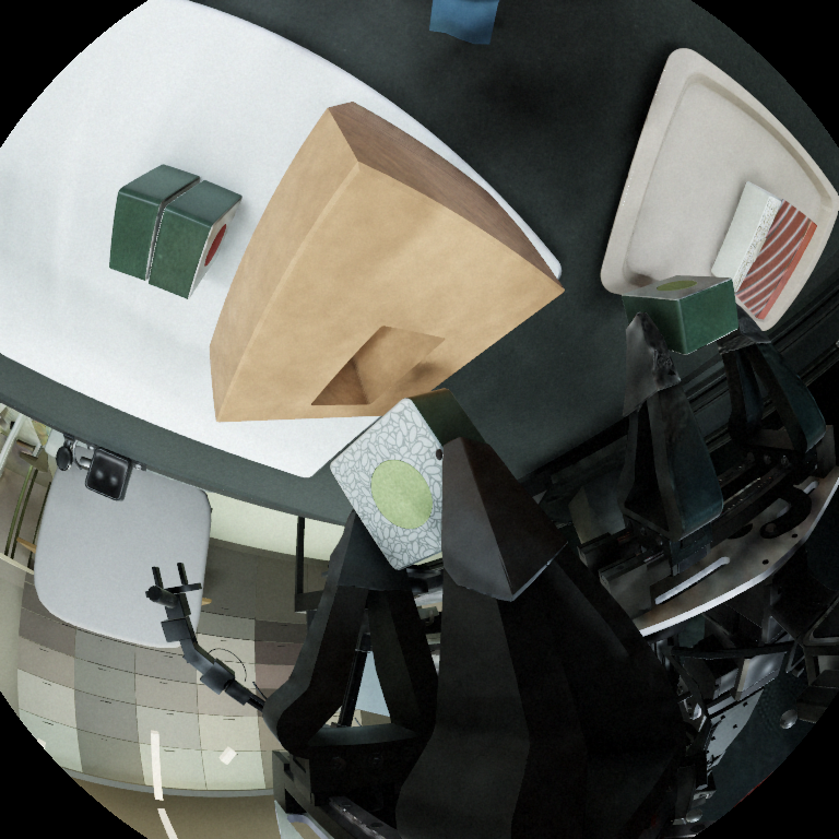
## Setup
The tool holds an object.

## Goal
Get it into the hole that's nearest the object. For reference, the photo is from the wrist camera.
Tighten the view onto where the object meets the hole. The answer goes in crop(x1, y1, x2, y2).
crop(200, 180, 580, 560)
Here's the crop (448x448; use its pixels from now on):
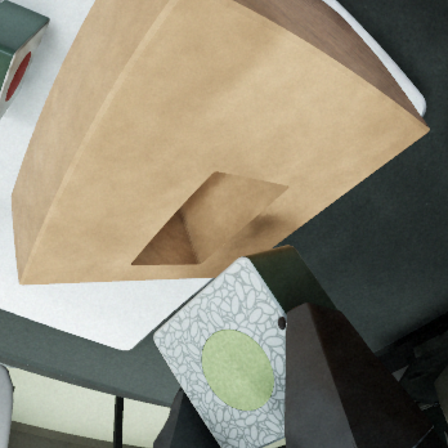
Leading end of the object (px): [218, 289]
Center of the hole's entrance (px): [205, 227]
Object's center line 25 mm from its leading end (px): [275, 378]
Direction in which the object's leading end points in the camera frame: [-0.54, -0.83, 0.15]
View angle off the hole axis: 64 deg
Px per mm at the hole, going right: 3.9
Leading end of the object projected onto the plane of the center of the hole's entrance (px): [198, 229]
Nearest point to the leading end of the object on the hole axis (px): [226, 286]
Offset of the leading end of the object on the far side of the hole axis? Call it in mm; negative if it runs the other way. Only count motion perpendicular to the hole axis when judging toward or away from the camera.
0
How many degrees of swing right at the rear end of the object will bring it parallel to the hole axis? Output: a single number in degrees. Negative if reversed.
-13
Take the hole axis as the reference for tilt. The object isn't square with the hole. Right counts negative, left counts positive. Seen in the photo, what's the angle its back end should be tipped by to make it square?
13°
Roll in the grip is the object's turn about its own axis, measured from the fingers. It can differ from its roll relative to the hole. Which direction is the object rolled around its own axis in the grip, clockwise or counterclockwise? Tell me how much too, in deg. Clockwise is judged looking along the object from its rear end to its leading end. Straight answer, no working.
Clockwise, 5 deg
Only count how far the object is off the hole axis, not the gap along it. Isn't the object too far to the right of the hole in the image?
No
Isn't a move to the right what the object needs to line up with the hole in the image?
Yes
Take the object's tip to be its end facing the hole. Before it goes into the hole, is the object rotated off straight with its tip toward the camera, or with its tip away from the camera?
It's rotated with its tip toward the camera.
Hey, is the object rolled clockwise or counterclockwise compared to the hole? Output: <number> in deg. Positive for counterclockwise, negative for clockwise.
-6
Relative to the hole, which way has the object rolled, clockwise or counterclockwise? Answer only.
Clockwise
